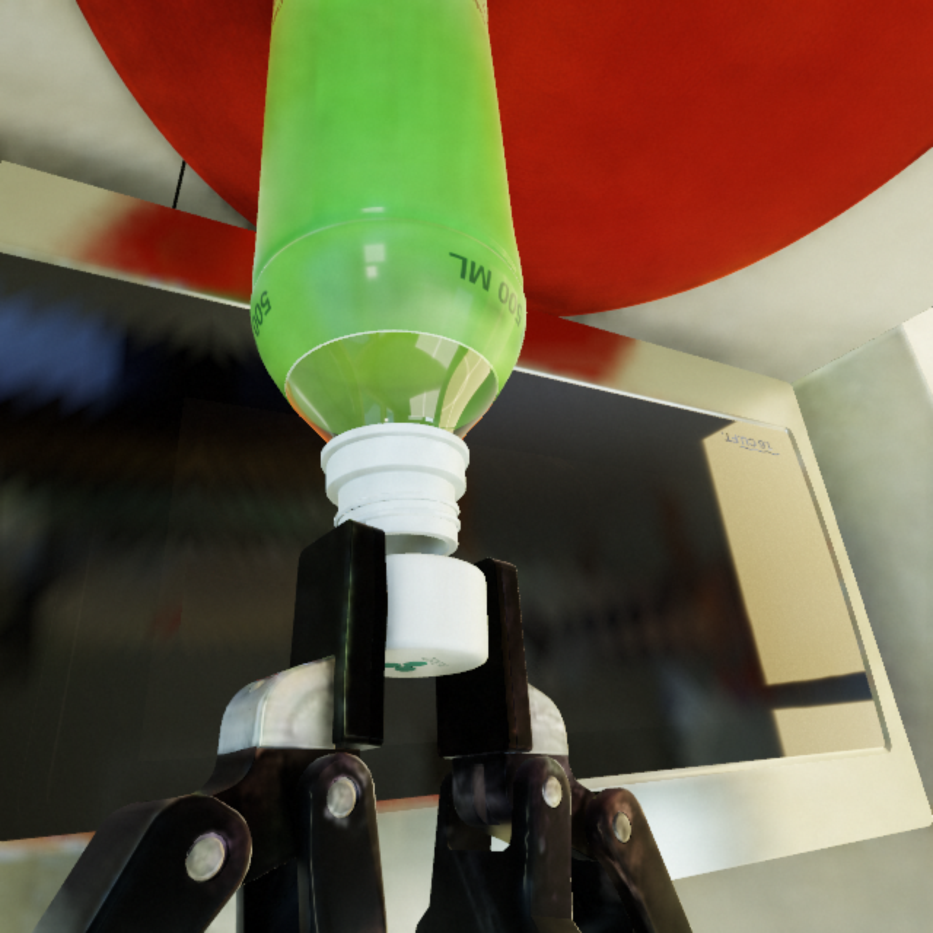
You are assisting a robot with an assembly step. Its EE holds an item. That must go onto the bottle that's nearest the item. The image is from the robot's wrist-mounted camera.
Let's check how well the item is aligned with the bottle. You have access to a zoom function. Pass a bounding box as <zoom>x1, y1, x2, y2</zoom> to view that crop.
<zoom>260, 480, 510, 730</zoom>
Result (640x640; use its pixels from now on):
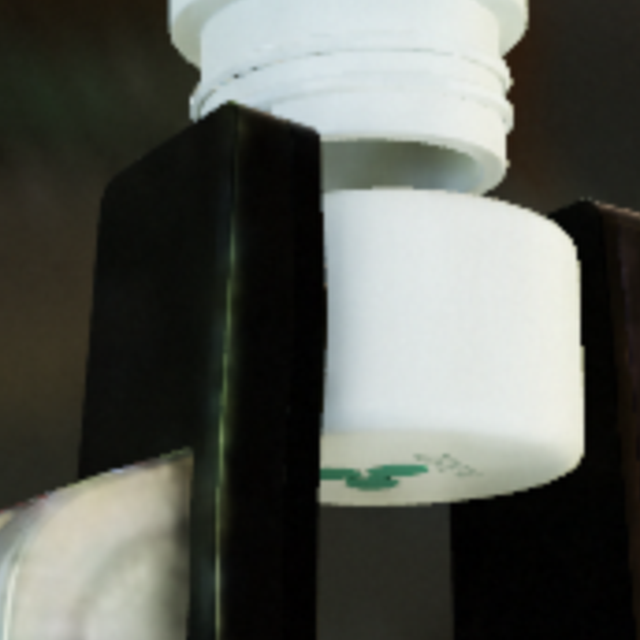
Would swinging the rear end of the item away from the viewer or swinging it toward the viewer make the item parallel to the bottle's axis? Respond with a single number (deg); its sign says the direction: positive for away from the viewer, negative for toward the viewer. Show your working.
If it were straight, the item would be seen about 75° from end-on
It's seen about 71° from end-on
Its rear end leans 75 - 71 = 4° toward the viewer, so its leading end points away from the viewer
Answer: +4
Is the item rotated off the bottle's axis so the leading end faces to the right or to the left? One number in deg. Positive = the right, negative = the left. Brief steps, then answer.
Leading end at (389, 249)
10 mm back along its center line: (388, 374)
If it were straight, that would be at (394, 375)
The difference has a component of 5.8 px to the left
At about 12.96 px/mm, that's 5.8 / 12.96 = 0.4 mm
Its rear end leans asin(0.4 / 10) = 2° that way, so its leading end points to the right
Answer: +2
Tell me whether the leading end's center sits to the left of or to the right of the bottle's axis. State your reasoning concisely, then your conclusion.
Leading end at (389, 249), bottle at (354, 180)
Gap along the axis ≈ 5.9 mm
Pushed straight on, it lands at (387, 178)
Its miss has a component of 32.1 px to the right
Scale that way ≈ 12.3 px/mm
Offset = 32.1 / 12.3 = 2.6 mm
Answer: Right
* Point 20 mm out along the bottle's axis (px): (362, 432)
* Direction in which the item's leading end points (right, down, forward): [-0.03, -0.88, 0.47]
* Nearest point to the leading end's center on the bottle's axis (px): (357, 251)
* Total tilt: 5°
